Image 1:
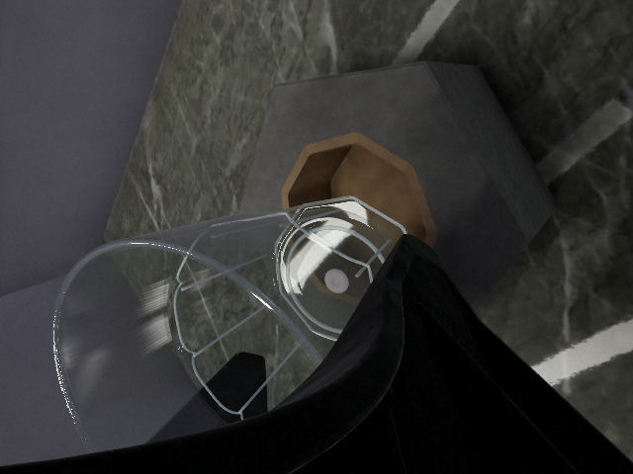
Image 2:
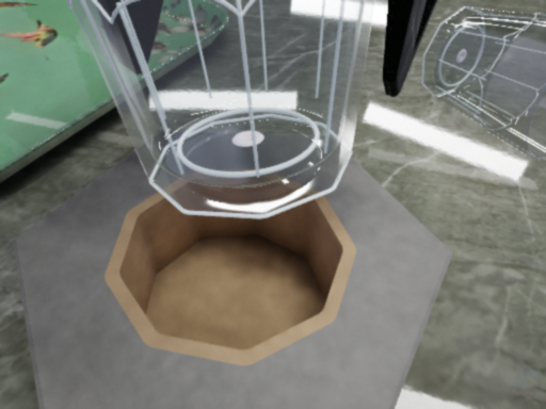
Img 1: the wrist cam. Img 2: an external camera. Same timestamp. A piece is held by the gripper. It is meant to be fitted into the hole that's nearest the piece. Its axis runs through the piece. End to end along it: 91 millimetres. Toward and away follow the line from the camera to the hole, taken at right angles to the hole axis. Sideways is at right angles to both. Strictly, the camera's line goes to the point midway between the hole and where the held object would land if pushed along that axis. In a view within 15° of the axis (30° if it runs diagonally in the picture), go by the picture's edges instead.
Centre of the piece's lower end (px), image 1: (344, 273)
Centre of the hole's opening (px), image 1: (348, 225)
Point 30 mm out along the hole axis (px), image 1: (307, 244)
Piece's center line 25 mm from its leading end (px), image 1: (317, 299)
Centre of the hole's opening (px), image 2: (233, 245)
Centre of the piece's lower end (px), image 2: (250, 160)
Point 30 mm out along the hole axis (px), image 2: (228, 178)
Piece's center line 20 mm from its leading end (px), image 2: (243, 101)
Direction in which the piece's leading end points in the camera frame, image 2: [0.08, 0.81, 0.59]
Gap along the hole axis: 22.9 mm
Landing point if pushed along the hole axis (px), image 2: (251, 210)
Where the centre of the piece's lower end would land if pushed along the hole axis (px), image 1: (373, 255)
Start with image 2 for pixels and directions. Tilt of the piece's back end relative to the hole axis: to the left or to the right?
Left
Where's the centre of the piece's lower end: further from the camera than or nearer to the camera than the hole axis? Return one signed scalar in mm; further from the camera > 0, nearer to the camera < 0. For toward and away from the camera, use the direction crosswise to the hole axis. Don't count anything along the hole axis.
16.0
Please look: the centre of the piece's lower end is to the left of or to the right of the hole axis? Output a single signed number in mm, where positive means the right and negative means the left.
6.9
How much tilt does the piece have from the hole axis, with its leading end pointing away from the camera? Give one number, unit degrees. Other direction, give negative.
-10
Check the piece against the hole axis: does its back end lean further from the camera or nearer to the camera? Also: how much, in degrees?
10 degrees further
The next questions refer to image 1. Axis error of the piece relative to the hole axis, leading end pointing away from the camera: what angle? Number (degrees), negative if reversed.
10
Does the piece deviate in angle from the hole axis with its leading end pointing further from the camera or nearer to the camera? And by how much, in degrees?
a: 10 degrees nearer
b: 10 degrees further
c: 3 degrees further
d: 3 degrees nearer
b
